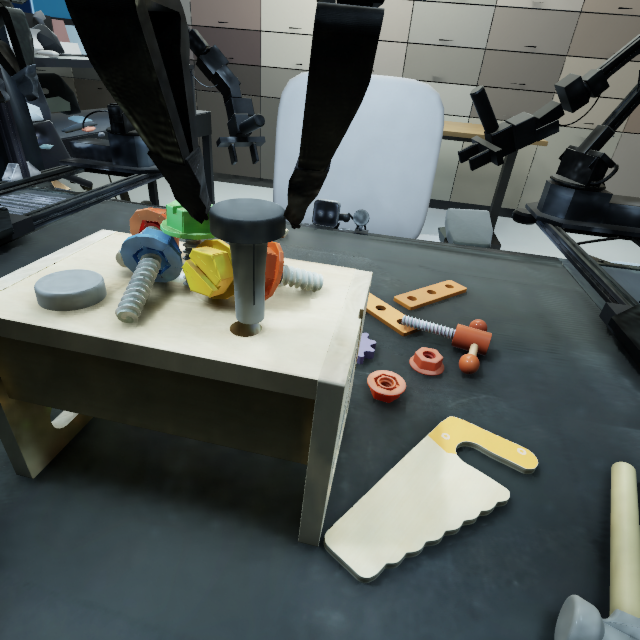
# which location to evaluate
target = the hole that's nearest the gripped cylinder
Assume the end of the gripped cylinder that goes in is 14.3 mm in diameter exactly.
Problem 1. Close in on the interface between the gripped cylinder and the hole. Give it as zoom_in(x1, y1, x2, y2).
zoom_in(140, 200, 320, 380)
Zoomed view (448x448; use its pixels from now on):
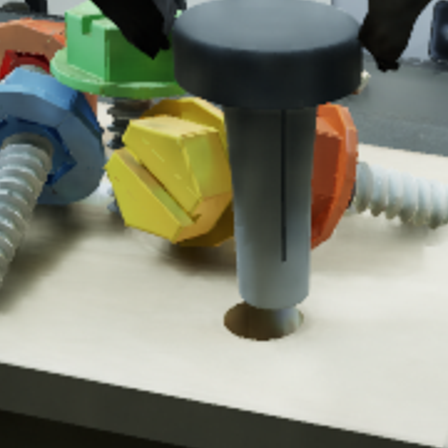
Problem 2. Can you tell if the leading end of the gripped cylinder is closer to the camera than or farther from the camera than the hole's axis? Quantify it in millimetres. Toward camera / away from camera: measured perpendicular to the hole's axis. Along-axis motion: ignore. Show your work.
Lower end at (274, 291), hole at (263, 318)
Gap along the axis ≈ 7.7 mm
Pushed straight in, it lands at (274, 323)
Its miss has a component of 5.1 px closer to the camera
Scale that way ≈ 2.64 px/mm
Offset = 5.1 / 2.64 = 1.9 mm
Answer: 1.9 mm closer
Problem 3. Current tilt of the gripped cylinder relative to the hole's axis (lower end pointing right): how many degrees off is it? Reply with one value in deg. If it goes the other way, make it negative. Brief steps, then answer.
Lower end at (274, 291)
50 mm back along its center line: (269, 48)
If it were straight, that would be at (271, 46)
The difference has a component of 2.7 px left
At about 5.81 px/mm, that's 2.7 / 5.81 = 0.5 mm
Its top leans asin(0.5 / 50) = 1° that way, so its lower end points right
Answer: 1
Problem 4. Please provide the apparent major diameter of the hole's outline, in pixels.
80
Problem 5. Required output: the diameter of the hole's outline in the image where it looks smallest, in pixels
42
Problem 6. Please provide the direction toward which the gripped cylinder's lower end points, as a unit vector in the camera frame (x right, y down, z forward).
[-0.07, 0.84, 0.54]
